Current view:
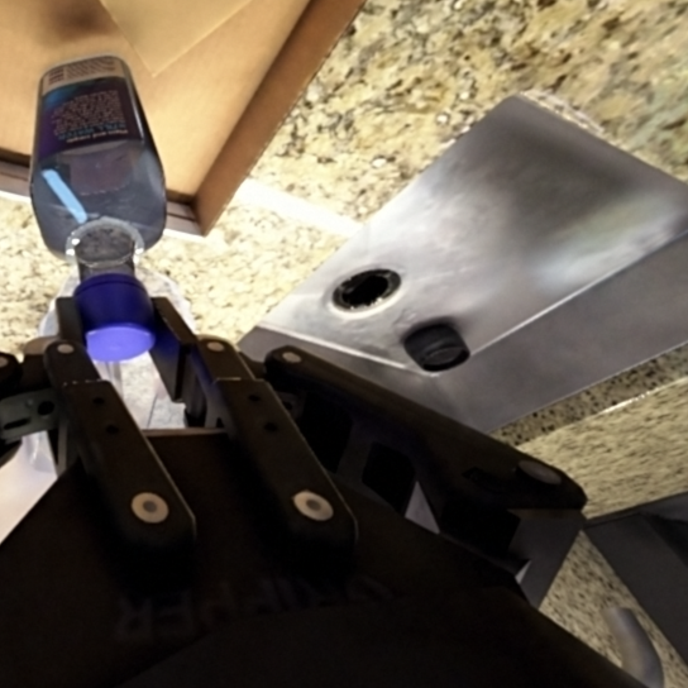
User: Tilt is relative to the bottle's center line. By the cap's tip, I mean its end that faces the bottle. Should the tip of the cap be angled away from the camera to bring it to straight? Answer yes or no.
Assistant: yes
